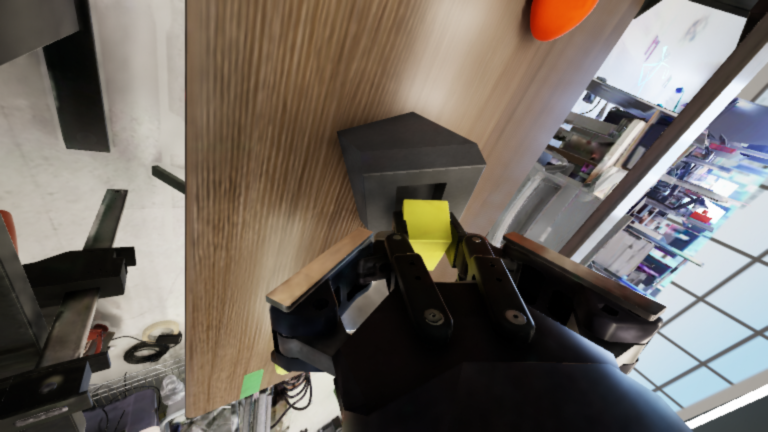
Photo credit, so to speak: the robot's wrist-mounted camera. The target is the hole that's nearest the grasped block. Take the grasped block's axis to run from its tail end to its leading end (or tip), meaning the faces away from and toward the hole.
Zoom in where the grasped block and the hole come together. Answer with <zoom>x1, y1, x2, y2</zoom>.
<zoom>350, 170, 460, 280</zoom>
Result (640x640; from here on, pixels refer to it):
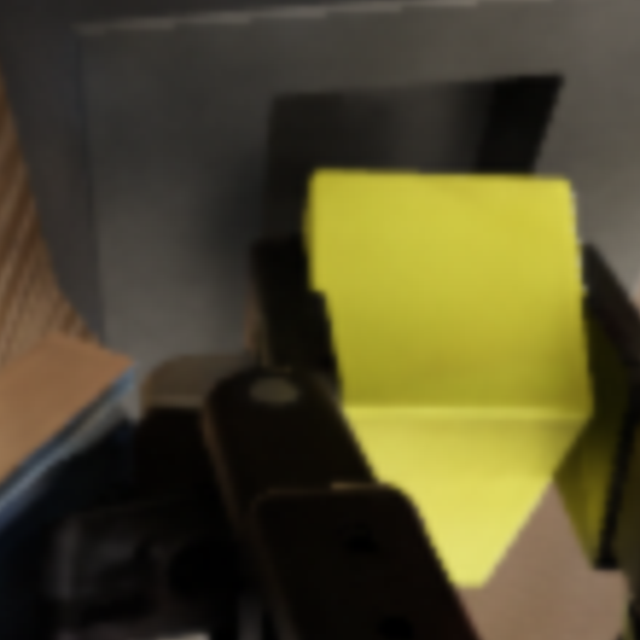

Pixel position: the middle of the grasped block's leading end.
x=401, y=297

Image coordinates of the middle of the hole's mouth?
x=386, y=241

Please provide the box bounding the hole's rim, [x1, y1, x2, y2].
[249, 72, 565, 371]

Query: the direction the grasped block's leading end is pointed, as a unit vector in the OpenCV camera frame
[0.02, -0.87, 0.49]

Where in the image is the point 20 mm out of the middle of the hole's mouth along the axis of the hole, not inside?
x=415, y=370

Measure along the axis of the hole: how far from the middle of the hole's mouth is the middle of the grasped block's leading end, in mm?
10 mm

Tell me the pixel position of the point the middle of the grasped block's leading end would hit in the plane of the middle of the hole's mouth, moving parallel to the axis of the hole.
x=387, y=233

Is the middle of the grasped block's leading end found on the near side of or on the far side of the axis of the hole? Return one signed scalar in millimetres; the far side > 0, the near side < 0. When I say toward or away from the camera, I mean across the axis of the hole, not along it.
-2

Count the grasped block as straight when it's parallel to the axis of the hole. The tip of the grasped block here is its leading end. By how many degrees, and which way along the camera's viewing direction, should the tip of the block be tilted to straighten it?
2° away from the camera

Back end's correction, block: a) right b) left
a

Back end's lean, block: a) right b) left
b

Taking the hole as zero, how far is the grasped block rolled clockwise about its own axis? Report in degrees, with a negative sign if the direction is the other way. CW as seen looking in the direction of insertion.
1
